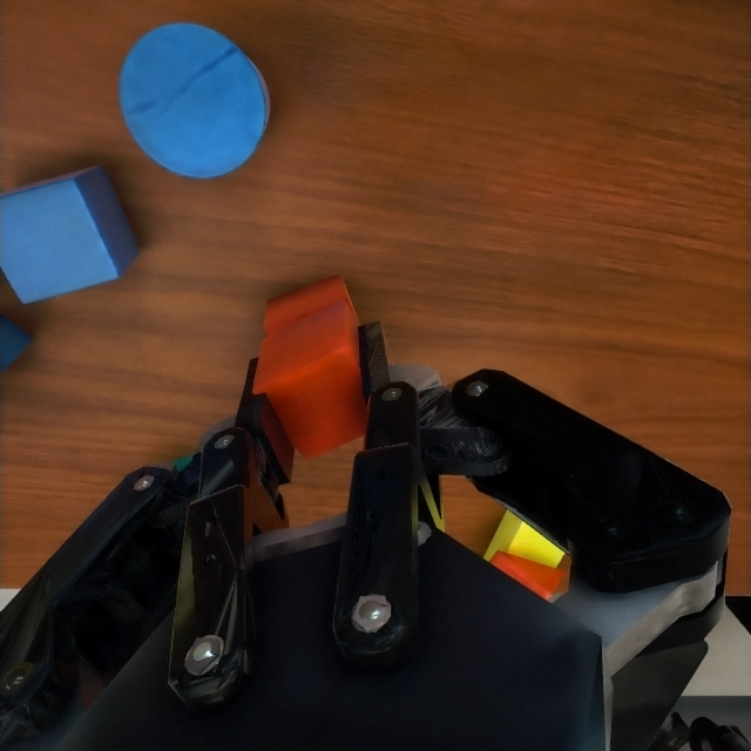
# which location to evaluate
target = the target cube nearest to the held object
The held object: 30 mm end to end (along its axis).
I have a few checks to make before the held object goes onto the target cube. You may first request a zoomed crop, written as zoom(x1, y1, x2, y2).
zoom(180, 220, 380, 420)
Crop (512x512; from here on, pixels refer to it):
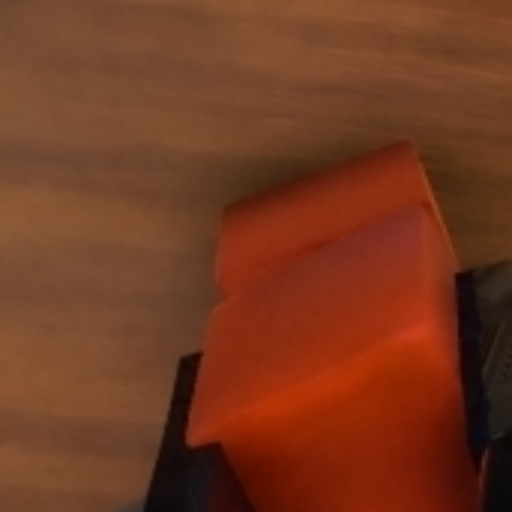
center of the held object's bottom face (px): (372, 341)
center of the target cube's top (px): (364, 342)
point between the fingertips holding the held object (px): (374, 371)
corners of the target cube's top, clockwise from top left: (211, 280), (433, 199), (507, 400), (301, 475)
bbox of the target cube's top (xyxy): [211, 199, 507, 475]
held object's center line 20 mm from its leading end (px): (373, 430)
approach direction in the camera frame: [-0.15, -0.45, 0.88]
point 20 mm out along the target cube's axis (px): (376, 414)
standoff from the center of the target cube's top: 2.8 mm
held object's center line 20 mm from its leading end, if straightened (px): (386, 414)
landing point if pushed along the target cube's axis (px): (371, 332)
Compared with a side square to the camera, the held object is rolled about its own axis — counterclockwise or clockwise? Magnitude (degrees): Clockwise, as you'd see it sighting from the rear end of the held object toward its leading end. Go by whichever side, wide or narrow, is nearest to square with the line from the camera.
counterclockwise, 30°
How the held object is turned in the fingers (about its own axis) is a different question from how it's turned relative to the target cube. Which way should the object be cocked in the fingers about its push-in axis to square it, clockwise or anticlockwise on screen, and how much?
clockwise, 11°
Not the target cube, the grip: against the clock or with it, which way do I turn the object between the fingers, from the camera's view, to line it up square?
with
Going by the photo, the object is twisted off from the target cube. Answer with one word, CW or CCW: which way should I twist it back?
CW
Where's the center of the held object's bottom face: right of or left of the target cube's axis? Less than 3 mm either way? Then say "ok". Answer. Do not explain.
ok
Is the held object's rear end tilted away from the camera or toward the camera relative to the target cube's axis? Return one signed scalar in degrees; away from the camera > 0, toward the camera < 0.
5
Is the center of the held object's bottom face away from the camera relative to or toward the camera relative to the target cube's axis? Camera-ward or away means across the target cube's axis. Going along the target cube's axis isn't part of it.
toward
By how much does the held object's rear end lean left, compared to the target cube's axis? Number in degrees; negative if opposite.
5
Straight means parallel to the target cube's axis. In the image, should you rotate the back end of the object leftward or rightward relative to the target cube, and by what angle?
Rightward, 5°
